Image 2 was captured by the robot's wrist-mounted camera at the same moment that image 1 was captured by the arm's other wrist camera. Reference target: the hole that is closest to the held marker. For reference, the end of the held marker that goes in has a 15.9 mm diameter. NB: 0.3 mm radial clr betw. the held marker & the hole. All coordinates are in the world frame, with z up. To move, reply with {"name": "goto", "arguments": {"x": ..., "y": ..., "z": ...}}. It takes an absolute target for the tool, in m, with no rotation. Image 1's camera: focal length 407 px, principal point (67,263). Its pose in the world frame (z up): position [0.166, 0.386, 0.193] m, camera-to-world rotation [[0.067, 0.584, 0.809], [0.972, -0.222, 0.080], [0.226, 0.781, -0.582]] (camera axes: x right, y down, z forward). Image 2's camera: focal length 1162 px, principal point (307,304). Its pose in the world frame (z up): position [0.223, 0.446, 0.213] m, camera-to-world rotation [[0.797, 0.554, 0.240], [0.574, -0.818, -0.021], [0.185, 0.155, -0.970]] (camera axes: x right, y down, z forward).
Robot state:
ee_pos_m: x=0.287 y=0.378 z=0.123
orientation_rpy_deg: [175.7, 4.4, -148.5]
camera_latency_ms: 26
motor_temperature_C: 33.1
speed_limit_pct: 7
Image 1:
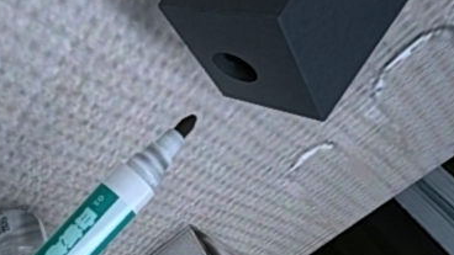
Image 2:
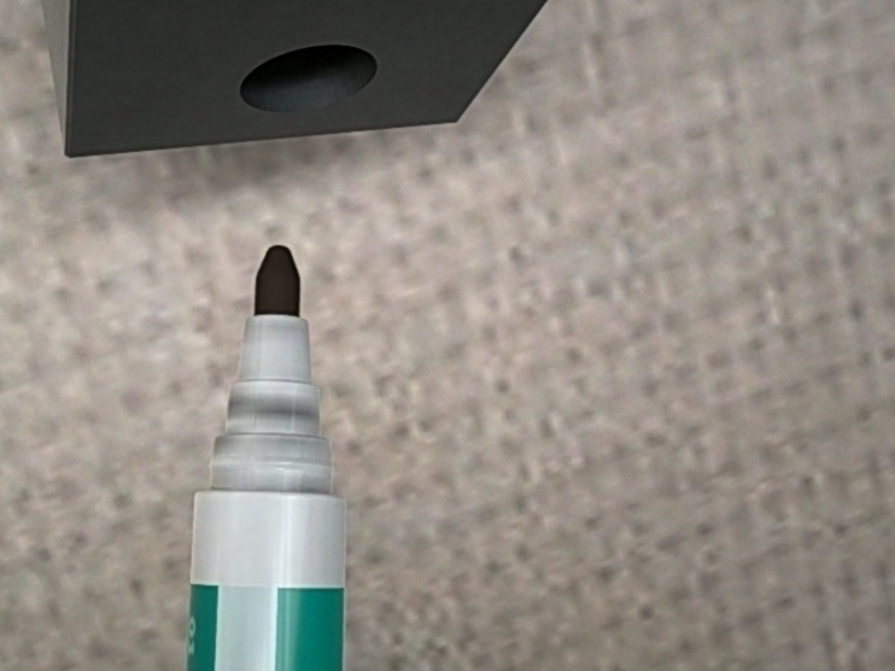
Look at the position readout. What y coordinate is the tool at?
0.378
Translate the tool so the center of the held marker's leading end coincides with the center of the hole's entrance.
{"name": "goto", "arguments": {"x": 0.281, "y": 0.396, "z": 0.110}}
